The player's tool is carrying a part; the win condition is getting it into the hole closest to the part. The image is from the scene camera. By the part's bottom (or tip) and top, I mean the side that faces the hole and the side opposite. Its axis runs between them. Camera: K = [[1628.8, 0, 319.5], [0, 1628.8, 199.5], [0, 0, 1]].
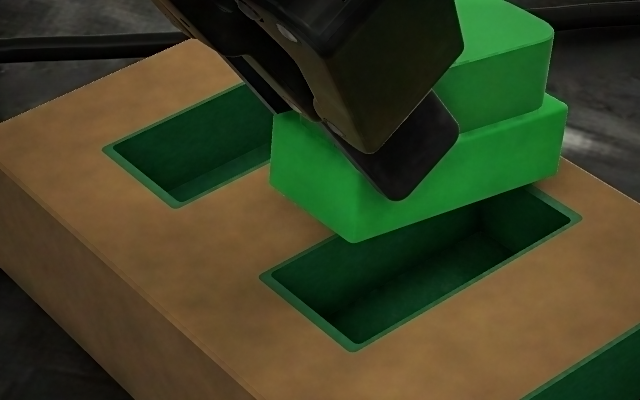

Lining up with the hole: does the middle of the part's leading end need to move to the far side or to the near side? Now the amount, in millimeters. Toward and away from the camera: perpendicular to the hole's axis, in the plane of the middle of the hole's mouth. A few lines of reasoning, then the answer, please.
Bottom at (415, 178), hole at (422, 247)
Gap along the axis ≈ 10.2 mm
Pushed straight in, it lands at (417, 213)
Its miss has a component of 34.2 px to the far side
Scale that way ≈ 2.67 px/mm
Offset = 34.2 / 2.67 = 12.8 mm
Answer: 12.8 mm to the near side
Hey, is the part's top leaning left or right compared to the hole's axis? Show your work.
Bottom at (415, 178)
10 mm back along its center line: (420, 139)
If it were straight, that would be at (414, 142)
The difference has a component of 6.3 px right
At about 4.4 px/mm, that's 6.3 / 4.4 = 1.4 mm
Its top leans asin(1.4 / 10) = 8° that way, so its bottom points left
Answer: Right
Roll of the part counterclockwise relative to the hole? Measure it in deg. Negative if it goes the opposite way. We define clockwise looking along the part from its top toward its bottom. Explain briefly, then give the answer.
Across its bottom, its midline runs from (307, 213) to (514, 146)
Matched to the hole, that would run from (307, 213) to (514, 146)
So it's rolled about 0°
Answer: 0
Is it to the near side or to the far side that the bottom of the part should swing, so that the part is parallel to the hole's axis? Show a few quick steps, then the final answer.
If it were straight, the part would be seen about 54° from end-on
It's seen about 61° from end-on
Its top leans 61 - 54 = 7° to the far side, so its bottom points to the near side
Answer: Far side
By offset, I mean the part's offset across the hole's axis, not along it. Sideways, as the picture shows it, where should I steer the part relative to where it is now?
Further right
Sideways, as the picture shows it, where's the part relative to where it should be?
Too far left
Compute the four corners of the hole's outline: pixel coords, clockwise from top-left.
(268, 274), (479, 160), (573, 220), (357, 345)
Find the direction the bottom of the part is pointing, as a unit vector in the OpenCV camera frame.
[-0.08, 0.86, 0.50]
